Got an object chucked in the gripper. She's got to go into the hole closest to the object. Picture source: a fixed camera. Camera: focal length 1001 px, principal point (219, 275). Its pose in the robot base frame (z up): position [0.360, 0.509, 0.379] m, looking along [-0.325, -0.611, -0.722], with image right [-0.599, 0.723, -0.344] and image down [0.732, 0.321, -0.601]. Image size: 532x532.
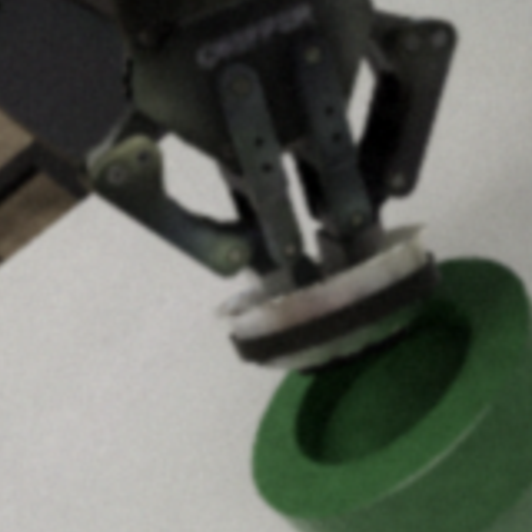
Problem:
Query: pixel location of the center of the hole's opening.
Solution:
(378, 377)
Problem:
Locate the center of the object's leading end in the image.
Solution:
(353, 349)
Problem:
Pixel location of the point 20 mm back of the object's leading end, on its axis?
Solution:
(331, 298)
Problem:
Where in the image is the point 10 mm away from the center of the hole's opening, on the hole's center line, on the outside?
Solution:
(361, 359)
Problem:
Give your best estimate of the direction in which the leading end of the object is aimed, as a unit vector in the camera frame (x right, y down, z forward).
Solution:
[0.40, 0.92, 0.08]
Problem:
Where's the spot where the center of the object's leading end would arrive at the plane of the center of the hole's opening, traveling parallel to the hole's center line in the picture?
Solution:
(378, 377)
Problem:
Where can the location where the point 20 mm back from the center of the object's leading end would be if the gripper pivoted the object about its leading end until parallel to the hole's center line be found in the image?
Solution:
(317, 312)
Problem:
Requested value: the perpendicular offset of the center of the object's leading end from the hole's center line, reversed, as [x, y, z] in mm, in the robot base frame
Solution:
[0.0, 0.0, 0.0]
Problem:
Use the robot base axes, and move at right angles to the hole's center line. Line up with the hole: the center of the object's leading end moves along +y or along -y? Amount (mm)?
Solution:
Can't tell exactly from this view: probably between 3 mm -y and 7 mm +y. I'd look again from closer, or from another side.
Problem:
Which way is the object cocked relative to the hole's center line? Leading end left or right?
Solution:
Left
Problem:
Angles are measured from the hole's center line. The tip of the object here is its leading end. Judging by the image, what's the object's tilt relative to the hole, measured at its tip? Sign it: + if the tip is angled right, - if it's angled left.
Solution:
-20°
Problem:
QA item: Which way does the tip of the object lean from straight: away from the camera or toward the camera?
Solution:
The tip leans 16° toward the camera.
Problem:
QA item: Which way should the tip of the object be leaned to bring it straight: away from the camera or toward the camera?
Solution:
The tip should be leaned 16° away from the camera.
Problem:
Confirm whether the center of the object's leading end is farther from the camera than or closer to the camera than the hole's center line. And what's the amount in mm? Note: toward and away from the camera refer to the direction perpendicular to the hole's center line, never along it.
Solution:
Hard to tell from this view: somewhere between 5 mm closer and 6 mm farther. I'd look again from closer, or from another side.
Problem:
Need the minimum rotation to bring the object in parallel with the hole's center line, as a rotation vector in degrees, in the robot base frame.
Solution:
[-6, 21, 12]
